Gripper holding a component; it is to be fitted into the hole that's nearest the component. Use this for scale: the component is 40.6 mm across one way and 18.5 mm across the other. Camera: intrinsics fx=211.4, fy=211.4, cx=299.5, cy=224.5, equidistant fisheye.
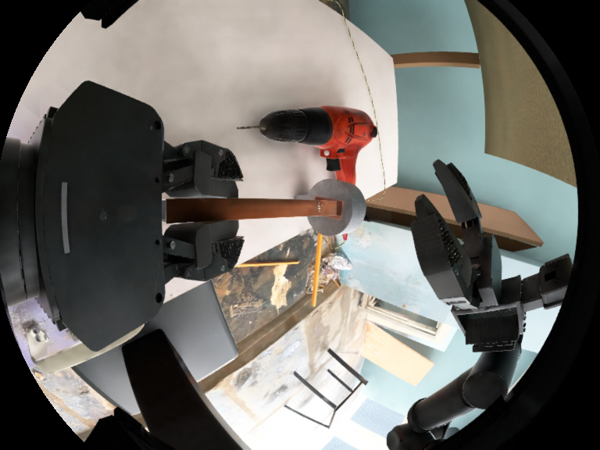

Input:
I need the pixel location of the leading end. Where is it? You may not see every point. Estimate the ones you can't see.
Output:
(324, 207)
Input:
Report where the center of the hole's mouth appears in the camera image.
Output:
(327, 207)
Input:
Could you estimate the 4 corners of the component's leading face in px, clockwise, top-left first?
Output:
(313, 200), (336, 200), (336, 215), (313, 213)
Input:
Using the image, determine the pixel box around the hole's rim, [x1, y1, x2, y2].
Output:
[313, 196, 342, 219]
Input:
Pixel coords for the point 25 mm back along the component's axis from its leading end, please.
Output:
(311, 207)
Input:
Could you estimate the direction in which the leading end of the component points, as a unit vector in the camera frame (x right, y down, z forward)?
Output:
[0.73, -0.06, 0.68]
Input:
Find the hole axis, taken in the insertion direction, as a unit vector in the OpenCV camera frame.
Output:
[0.67, -0.06, 0.74]
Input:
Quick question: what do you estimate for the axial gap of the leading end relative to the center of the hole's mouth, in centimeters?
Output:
0.64
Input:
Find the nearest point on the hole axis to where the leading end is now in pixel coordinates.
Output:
(324, 207)
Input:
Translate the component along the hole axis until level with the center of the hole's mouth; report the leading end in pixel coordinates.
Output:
(327, 207)
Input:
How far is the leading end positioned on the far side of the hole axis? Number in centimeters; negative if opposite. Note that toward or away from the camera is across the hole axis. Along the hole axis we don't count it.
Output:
0.00
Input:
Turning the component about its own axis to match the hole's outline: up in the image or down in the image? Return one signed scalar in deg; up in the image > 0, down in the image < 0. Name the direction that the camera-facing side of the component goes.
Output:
-7.9
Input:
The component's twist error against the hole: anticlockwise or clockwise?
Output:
The twist error is anticlockwise.
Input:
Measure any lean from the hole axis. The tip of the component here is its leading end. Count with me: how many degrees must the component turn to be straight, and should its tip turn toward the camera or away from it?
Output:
4.9 degrees, away from the camera.
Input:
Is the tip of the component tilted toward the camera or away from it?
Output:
toward
